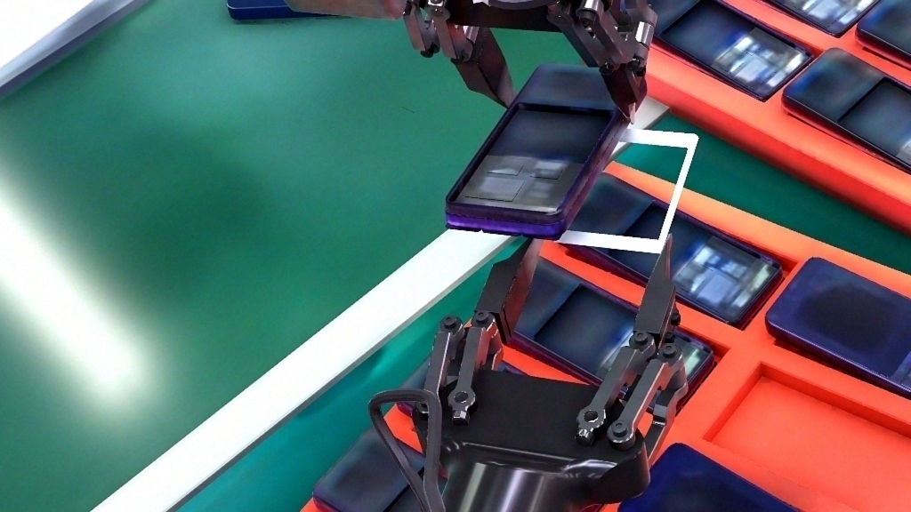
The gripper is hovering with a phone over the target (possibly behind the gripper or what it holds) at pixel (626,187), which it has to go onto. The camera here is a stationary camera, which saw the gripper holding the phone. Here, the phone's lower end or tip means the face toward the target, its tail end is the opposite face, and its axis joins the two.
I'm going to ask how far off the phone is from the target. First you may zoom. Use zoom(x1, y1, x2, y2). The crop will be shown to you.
zoom(290, 30, 730, 470)
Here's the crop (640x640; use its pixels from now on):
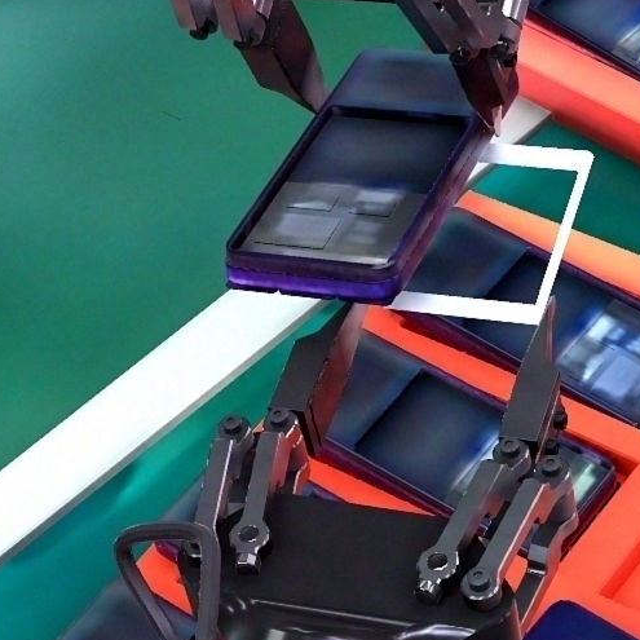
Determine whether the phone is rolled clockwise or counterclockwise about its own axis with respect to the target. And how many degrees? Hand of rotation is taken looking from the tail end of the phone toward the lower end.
Clockwise, 1°
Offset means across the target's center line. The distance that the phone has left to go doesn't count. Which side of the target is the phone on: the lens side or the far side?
the far side
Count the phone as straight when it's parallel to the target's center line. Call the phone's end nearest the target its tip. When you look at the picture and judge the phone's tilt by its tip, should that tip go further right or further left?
The tip should go further right.
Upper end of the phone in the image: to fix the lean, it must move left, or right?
left
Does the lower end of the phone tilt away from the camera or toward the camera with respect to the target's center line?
Toward
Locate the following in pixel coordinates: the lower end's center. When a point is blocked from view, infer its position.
(379, 183)
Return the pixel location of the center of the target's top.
(489, 228)
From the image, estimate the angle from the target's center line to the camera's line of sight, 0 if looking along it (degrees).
45°
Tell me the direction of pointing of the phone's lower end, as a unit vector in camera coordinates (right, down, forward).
[0.13, 0.82, 0.55]
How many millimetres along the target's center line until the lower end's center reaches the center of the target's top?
16 mm
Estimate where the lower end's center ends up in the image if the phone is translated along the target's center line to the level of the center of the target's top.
(387, 220)
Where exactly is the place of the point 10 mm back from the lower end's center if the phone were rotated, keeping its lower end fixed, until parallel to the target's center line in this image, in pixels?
(374, 159)
